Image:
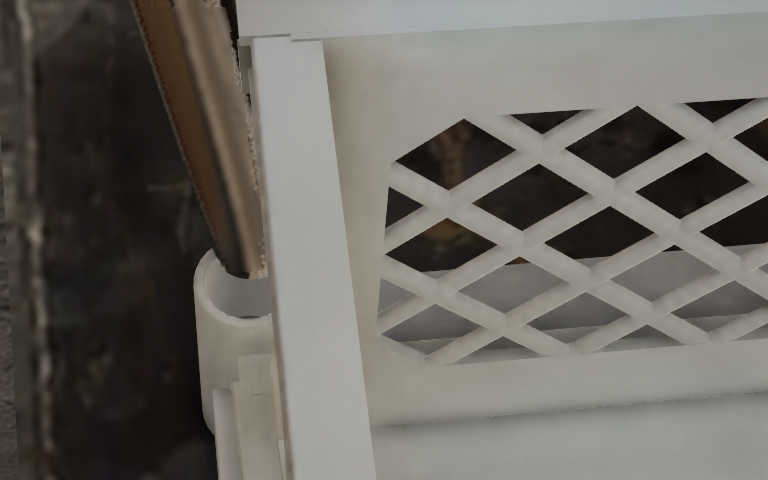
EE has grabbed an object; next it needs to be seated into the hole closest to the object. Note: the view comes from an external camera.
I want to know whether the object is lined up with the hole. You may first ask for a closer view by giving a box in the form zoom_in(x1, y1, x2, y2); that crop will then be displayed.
zoom_in(90, 30, 460, 400)
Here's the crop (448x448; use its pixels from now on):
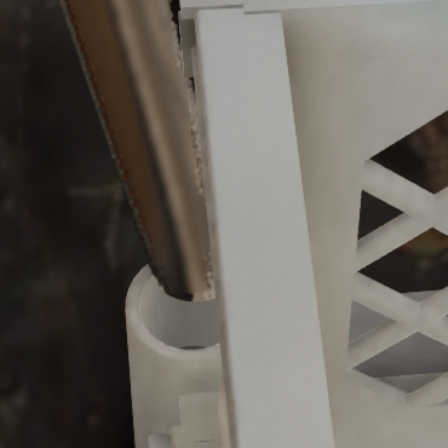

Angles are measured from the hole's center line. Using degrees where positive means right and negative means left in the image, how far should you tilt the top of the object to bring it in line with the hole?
10.0°

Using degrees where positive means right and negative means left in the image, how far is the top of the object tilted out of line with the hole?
-10.0°

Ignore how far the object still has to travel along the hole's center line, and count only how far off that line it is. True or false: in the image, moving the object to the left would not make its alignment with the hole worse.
True

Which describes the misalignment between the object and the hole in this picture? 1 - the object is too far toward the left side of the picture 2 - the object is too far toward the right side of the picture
2

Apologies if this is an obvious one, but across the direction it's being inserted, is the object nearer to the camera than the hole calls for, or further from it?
further

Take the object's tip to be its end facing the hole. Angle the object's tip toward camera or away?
away
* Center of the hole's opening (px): (192, 302)
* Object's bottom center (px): (201, 259)
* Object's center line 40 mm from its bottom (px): (147, 82)
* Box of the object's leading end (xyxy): [150, 218, 252, 301]
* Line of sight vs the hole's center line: 30.6 degrees
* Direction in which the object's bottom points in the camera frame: [0.12, 0.60, 0.79]
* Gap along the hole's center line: 9.3 mm
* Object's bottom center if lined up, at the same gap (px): (191, 271)
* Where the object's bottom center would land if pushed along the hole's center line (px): (201, 291)
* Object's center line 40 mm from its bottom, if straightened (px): (199, 102)
